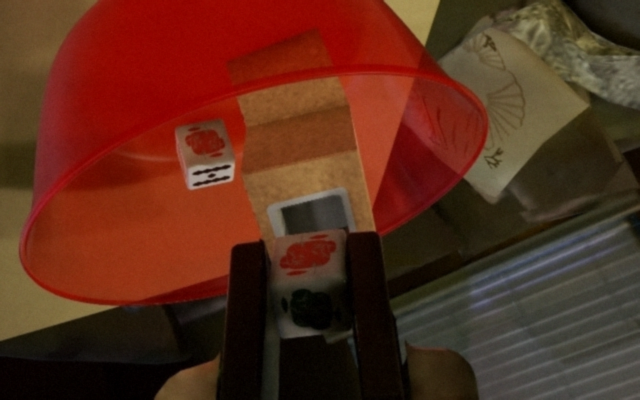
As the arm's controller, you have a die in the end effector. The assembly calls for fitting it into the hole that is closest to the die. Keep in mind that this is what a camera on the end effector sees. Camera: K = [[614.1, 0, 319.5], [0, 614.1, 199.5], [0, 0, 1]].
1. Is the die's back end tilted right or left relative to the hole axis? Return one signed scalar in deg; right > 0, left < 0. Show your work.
Leading end at [313, 258]
10 mm back along its center line: [313, 289]
If it were straight, that would be at [314, 288]
The difference has a component of 1.1 px left
At about 4.75 px/mm, that's 1.1 / 4.75 = 0.2 mm
Its back end leans asin(0.2 / 10) = 1° that way, so its leading end points right
So: -1

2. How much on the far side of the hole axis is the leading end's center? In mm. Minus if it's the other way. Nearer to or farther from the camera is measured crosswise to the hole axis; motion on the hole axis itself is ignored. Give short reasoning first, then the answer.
Leading end at [313, 258], hole at [314, 228]
Gap along the axis ≈ 18.9 mm
Pushed straight in, it lands at [310, 210]
Its miss has a component of 18.1 px closer to the camera
Scale that way ≈ 3.24 px/mm
Offset = 18.1 / 3.24 = 5.6 mm
So: -5.6

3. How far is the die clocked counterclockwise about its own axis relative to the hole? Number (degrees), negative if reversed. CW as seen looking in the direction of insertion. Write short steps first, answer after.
Across its leading end, its midline runs from [278, 261] to [348, 255]
Matched to the hole, that would run from [278, 264] to [347, 252]
So it's rolled about 7° clockwise
So: -7

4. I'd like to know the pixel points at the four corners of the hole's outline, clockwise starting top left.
[273, 207], [340, 193], [353, 248], [290, 261]

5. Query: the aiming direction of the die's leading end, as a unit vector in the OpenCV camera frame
[-0.01, -0.56, 0.83]

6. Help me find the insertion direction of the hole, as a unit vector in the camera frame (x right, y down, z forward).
[-0.04, -0.55, 0.83]

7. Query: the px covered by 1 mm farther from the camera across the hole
3.2

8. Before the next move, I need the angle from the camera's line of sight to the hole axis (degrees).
36°

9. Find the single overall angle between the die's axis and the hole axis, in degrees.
2°
